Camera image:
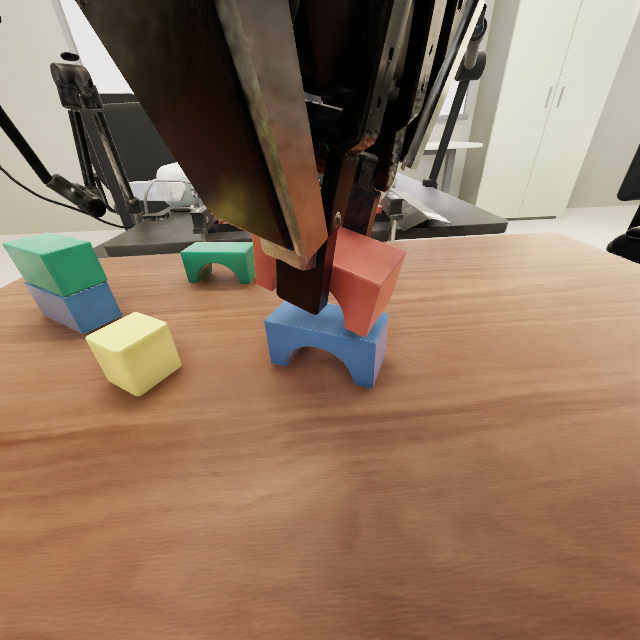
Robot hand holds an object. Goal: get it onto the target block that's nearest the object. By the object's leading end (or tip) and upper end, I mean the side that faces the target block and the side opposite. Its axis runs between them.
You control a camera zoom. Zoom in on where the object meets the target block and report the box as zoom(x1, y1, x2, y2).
zoom(210, 170, 450, 410)
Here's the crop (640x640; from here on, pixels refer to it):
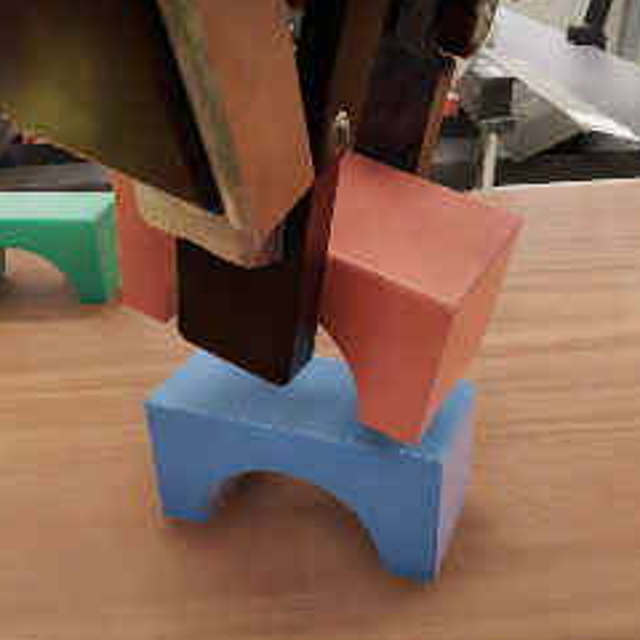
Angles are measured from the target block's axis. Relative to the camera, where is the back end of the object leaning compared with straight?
Toward the camera
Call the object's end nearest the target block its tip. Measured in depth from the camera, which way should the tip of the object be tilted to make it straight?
Toward the camera
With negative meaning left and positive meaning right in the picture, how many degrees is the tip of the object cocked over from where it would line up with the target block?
-8°
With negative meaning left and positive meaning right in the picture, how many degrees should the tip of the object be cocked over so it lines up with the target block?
8°
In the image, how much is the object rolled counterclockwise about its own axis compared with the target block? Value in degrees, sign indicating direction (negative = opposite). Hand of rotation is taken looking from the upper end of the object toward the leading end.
-8
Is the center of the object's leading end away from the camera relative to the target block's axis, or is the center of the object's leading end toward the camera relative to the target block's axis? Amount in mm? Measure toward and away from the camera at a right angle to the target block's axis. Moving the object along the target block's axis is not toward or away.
2.8 mm toward
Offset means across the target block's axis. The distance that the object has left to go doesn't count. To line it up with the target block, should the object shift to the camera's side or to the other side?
the other side
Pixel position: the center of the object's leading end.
(299, 328)
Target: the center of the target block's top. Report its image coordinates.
(310, 390)
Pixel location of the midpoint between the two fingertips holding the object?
(302, 294)
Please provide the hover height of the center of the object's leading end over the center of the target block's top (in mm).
15.1
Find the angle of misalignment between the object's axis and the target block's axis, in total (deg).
16
